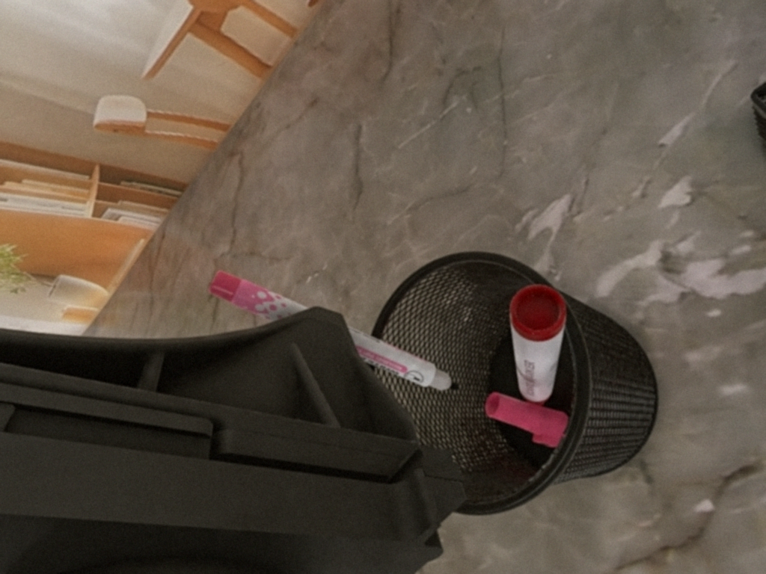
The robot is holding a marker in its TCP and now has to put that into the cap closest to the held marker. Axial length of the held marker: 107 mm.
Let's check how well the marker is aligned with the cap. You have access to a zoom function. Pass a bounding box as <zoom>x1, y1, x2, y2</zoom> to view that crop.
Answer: <zoom>380, 340, 530, 490</zoom>
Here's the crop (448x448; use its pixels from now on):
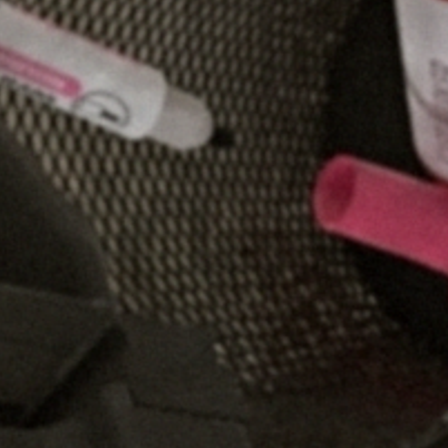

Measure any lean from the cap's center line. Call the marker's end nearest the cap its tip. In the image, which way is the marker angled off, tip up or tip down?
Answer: Tip down

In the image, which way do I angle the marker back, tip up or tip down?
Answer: Tip up

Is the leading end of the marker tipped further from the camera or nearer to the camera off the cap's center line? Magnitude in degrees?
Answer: further, 1.4°

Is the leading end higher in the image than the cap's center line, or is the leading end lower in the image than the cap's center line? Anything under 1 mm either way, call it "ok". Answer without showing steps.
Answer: higher

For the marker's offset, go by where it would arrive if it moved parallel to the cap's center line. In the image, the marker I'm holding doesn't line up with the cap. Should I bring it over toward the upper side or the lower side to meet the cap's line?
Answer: lower

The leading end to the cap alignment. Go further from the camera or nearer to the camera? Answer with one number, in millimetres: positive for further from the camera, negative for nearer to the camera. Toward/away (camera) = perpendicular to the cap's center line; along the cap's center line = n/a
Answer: 0.2
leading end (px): [235, 144]
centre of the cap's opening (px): [334, 191]
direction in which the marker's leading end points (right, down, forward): [0.86, 0.42, 0.28]
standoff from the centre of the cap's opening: 17.4 mm
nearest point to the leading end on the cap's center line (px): [231, 155]
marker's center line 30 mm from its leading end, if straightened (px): [46, 79]
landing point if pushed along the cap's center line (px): [338, 180]
